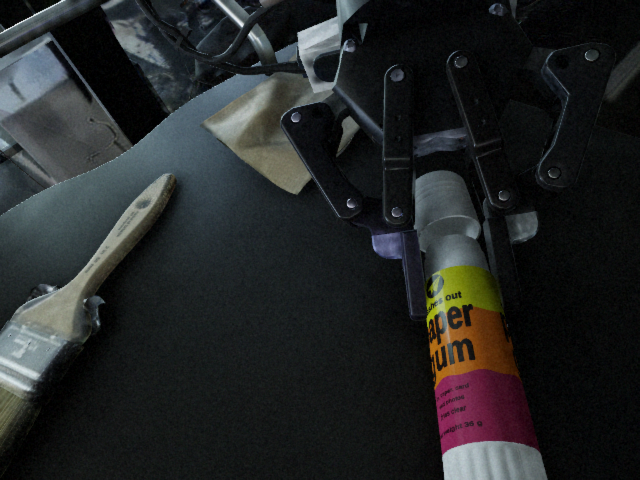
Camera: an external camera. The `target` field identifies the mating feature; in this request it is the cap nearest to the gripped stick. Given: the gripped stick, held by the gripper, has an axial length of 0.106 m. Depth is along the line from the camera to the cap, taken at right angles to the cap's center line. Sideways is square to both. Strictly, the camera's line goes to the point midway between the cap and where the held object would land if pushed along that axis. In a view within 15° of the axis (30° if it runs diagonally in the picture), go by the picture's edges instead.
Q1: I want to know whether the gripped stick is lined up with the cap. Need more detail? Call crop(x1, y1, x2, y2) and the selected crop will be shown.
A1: crop(270, 110, 640, 480)
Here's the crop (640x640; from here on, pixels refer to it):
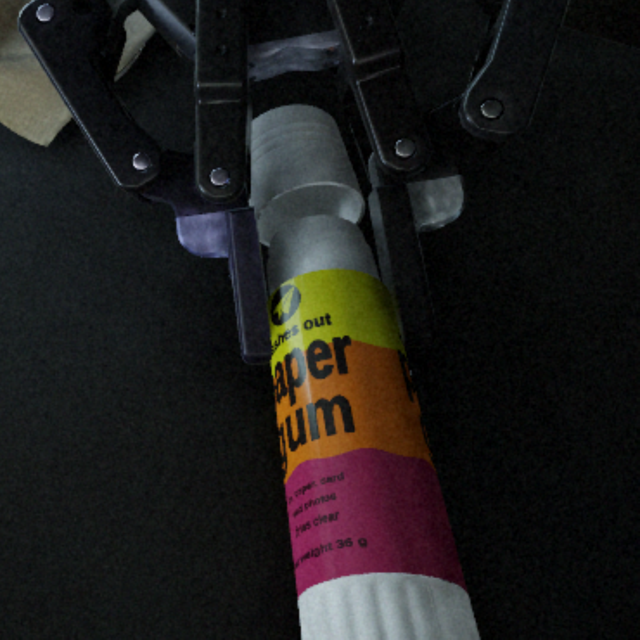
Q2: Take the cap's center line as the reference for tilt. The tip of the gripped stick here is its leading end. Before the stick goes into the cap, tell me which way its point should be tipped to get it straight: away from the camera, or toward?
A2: Toward
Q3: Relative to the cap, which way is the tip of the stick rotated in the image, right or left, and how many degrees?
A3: Right, 4 degrees
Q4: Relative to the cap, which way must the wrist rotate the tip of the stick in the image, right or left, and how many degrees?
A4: Left, 4 degrees
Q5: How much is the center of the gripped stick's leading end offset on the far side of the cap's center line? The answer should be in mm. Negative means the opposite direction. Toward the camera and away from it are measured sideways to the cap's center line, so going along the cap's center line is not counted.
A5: -0.5
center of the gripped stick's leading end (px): [315, 245]
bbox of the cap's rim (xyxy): [257, 184, 361, 249]
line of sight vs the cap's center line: 53°
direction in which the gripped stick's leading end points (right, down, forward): [0.07, -0.73, 0.68]
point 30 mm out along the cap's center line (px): [336, 311]
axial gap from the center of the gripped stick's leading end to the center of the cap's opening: 9.6 mm
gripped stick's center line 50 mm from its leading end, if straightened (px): [368, 422]
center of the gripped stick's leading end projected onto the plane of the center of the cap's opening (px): [307, 217]
